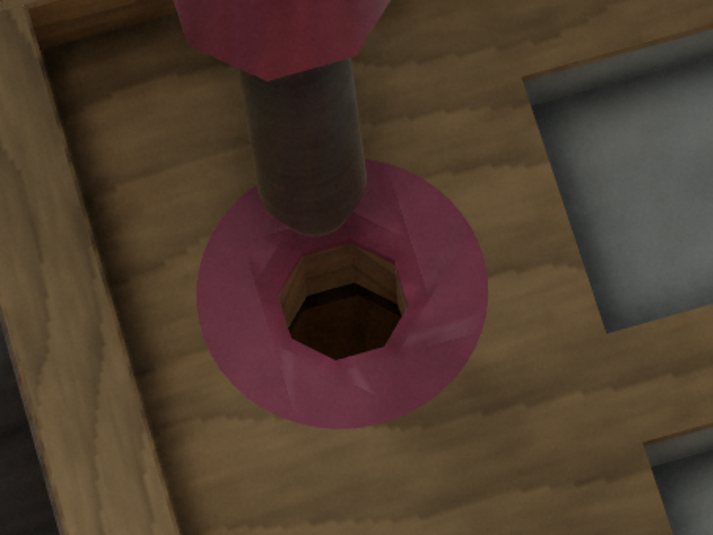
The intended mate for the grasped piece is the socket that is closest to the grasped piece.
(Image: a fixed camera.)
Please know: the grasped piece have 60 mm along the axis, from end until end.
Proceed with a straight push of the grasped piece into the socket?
Not yet. Swing the grasped piece's back end 6.5° nearer to the camera, pivoting on its bottom. Shift the grasped piece 1.3 mm to the right and 2.5 mm nearer to the camera. Then slide it straight in.
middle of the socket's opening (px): (342, 291)
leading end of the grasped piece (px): (316, 207)
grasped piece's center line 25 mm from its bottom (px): (289, 33)
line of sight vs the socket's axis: 21.8°
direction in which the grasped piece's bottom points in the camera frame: [0.08, 0.51, 0.86]
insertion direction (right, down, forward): [0.05, 0.41, 0.91]
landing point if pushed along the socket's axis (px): (322, 262)
